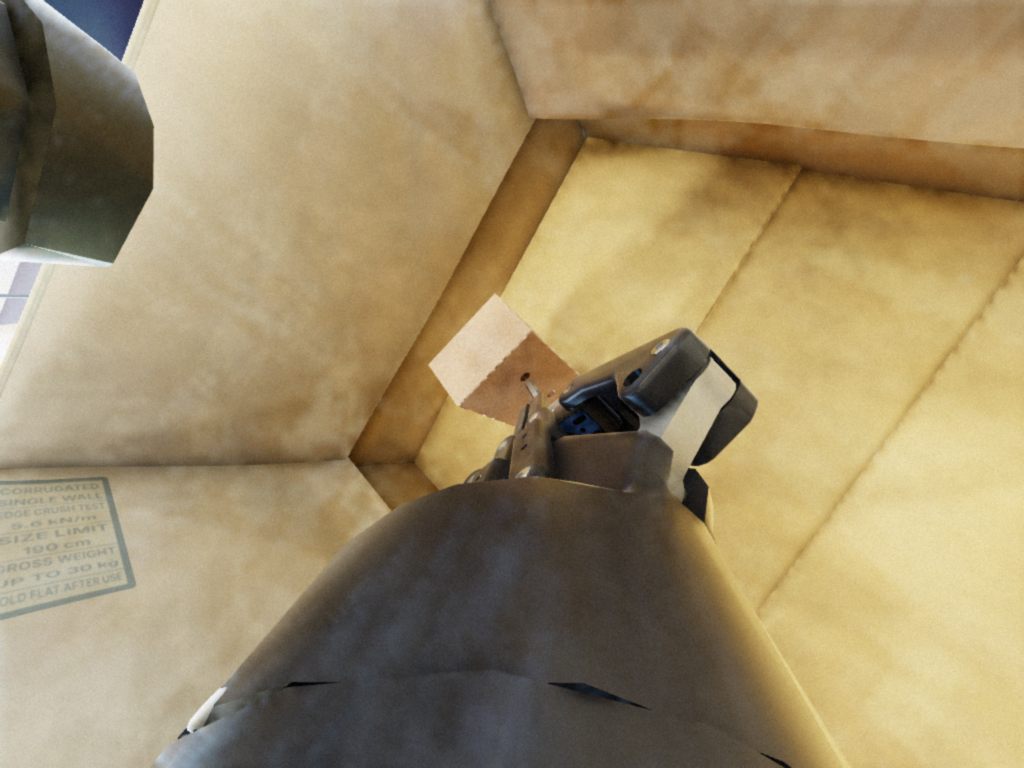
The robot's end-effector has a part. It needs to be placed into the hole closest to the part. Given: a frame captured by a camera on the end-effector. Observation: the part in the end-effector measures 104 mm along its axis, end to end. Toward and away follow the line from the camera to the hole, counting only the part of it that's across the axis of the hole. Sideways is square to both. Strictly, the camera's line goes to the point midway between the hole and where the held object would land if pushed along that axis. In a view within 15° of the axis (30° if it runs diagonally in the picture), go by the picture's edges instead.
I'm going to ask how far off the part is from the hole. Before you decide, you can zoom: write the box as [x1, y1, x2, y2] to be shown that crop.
[470, 330, 570, 430]
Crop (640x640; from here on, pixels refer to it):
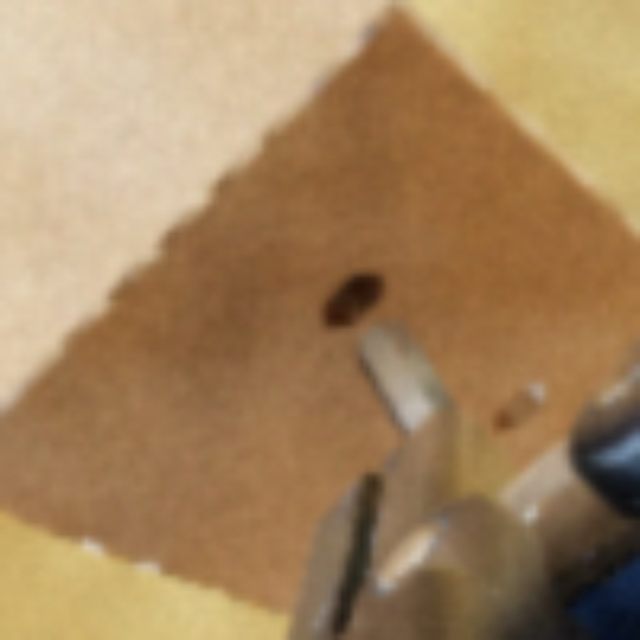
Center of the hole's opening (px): (352, 301)
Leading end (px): (379, 340)
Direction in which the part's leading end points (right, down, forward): [-0.39, -0.70, 0.60]
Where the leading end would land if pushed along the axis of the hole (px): (364, 323)

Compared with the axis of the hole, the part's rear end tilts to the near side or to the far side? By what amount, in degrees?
Unclear from this view: probably between 16° to the near side and 12° to the far side. I'd look again from closer, or from another side.

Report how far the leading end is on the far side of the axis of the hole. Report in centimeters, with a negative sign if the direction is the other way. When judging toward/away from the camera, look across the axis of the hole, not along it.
0.44

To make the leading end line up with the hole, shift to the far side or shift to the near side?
Near side
